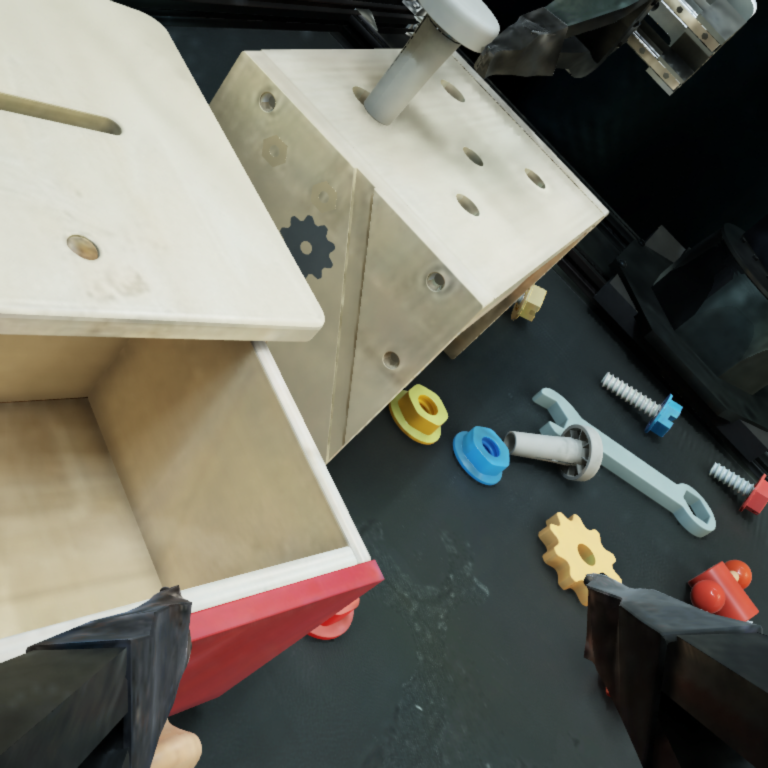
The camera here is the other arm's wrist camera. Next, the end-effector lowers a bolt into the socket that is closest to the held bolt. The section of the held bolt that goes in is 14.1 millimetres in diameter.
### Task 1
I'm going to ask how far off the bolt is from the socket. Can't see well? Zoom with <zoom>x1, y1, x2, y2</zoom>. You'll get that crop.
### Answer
<zoom>280, 0, 470, 190</zoom>
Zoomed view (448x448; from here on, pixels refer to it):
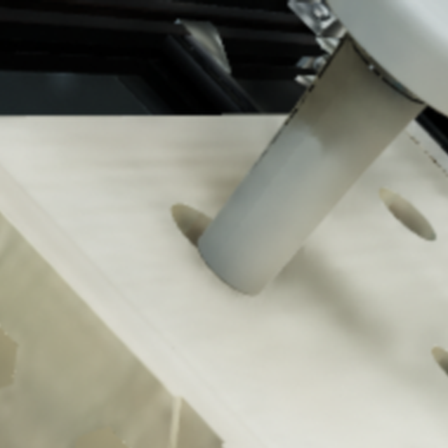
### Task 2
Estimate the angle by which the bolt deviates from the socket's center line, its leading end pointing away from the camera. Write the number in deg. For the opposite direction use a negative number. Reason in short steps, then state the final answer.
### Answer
If it were straight, the bolt would be seen about 70° from end-on
It's seen about 69° from end-on
Its top leans 70 - 69 = 1° nearer to the camera, so its leading end points further from the camera
Answer: 1
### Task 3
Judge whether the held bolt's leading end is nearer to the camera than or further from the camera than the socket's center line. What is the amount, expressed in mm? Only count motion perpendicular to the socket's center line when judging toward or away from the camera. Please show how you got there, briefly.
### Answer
Leading end at (228, 267), socket at (209, 237)
Gap along the axis ≈ 0.9 mm
Pushed straight in, it lands at (225, 271)
Its miss has a component of 16.0 px nearer to the camera
Scale that way ≈ 2.02 px/mm
Offset = 16.0 / 2.02 = 7.9 mm
Answer: 7.9 mm nearer
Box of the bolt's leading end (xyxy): [195, 238, 260, 297]
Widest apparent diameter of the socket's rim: 97 px
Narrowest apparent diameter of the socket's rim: 33 px
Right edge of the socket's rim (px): (246, 268)
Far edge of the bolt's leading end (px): (237, 256)
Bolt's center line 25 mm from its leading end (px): (319, 152)
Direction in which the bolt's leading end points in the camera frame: [-0.60, 0.58, 0.55]
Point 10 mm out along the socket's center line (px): (244, 192)
